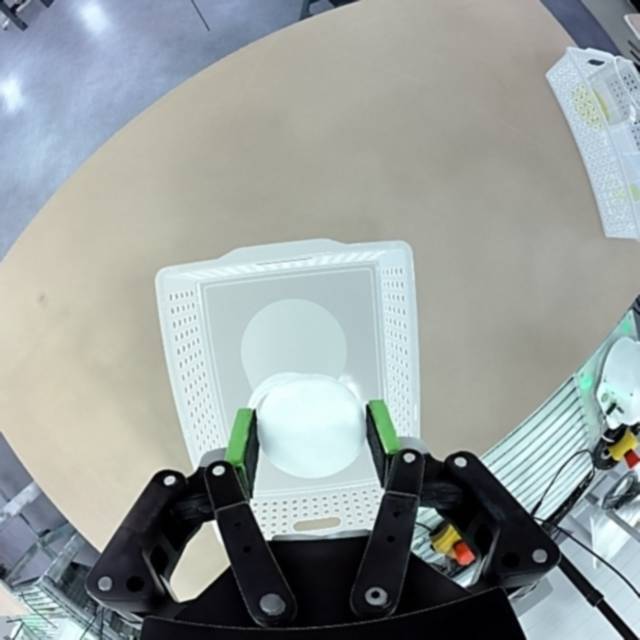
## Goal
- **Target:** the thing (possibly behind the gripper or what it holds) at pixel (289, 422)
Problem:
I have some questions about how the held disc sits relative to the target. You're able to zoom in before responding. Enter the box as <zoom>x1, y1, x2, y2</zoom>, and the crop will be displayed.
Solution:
<zoom>250, 310, 460, 520</zoom>
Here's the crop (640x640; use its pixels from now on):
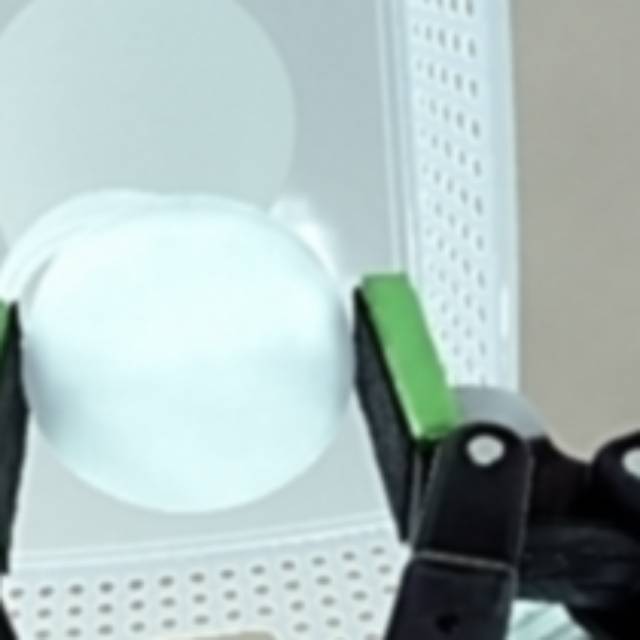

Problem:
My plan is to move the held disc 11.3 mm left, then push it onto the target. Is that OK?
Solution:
Yes. It's already straight, so go ahead.
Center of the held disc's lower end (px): (187, 342)
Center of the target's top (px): (120, 341)
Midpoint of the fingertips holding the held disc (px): (186, 331)
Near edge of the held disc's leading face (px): (187, 191)
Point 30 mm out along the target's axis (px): (115, 431)
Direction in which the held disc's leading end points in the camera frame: [-0.05, -0.13, 0.99]
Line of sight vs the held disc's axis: 25°
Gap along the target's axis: 1.1 mm
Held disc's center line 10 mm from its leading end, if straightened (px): (190, 368)
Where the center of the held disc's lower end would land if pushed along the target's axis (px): (187, 339)
